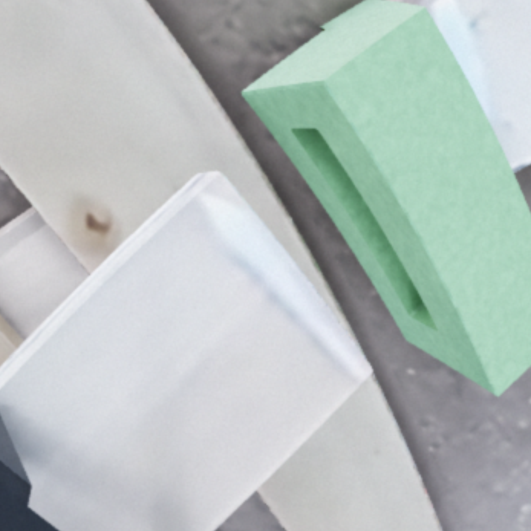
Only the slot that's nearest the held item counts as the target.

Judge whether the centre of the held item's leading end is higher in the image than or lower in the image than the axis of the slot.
Higher
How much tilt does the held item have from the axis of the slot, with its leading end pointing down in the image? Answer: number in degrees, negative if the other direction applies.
-4
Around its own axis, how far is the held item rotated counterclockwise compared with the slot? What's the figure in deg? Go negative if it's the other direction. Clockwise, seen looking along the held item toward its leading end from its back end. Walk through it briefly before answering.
Across its leading end, its midline runs from [213, 169] to [362, 365]
Matched to the slot, that would run from [215, 168] to [360, 364]
So it's rolled about 2° counterclockwise
Answer: 2
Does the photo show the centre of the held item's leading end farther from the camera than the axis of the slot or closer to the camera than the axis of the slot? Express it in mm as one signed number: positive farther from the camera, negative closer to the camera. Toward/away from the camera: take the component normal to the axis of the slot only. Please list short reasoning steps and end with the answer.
Leading end at [296, 273], slot at [371, 232]
Gap along the axis ≈ 32.0 mm
Pushed straight in, it lands at [374, 207]
Its miss has a component of 18.6 px closer to the camera
Scale that way ≈ 1.09 px/mm
Offset = 18.6 / 1.09 = 17.1 mm
Answer: -17.1
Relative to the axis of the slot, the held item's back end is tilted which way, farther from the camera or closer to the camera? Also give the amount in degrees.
Closer, 6°
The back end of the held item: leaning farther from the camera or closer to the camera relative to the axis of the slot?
Closer
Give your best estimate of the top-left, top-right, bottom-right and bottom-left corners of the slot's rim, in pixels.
[289, 128], [316, 128], [439, 332], [409, 316]
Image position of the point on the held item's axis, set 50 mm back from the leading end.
[175, 395]
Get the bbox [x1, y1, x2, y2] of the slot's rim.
[289, 128, 439, 332]
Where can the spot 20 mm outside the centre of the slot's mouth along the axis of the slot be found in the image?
[327, 270]
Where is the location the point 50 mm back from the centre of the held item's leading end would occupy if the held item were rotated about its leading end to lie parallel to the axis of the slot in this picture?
[166, 386]
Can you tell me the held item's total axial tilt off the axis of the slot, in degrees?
8°
